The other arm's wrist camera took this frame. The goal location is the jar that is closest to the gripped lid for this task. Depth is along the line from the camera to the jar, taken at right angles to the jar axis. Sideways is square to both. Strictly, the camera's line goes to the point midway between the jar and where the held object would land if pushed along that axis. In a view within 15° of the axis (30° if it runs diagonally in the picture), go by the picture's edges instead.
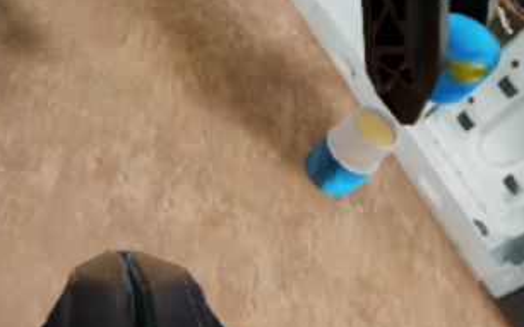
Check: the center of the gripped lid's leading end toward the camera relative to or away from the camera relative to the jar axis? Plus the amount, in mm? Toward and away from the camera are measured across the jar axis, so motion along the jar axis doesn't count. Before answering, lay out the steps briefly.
Lower end at (432, 75), jar at (376, 127)
Gap along the axis ≈ 34.5 mm
Pushed straight on, it lands at (377, 126)
Its miss has a component of 0.7 px away from the camera
Scale that way ≈ 1.27 px/mm
Offset = 0.7 / 1.27 = 0.6 mm
Answer: 0.6 mm away

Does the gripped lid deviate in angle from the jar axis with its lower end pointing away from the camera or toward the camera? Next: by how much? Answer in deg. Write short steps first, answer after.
If it were straight, the gripped lid would be seen about 63° from end-on
It's seen about 56° from end-on
Its rear end leans 63 - 56 = 7° toward the camera, so its lower end points away from the camera
Answer: 7° away

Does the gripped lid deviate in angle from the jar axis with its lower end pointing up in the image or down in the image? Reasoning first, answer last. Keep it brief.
Lower end at (432, 75)
10 mm back along its center line: (449, 57)
If it were straight, that would be at (451, 57)
The difference has a component of 1.9 px up in the image
At about 2.44 px/mm, that's 1.9 / 2.44 = 0.8 mm
Its rear end leans asin(0.8 / 10) = 5° that way, so its lower end points down in the image
Answer: down

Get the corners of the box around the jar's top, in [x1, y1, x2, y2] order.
[352, 105, 400, 150]

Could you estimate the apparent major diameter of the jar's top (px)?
55

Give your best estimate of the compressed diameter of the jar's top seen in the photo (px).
34

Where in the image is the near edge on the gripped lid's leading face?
(413, 93)

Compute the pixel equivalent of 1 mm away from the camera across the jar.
1.3

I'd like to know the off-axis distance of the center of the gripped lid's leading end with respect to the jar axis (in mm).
0.6
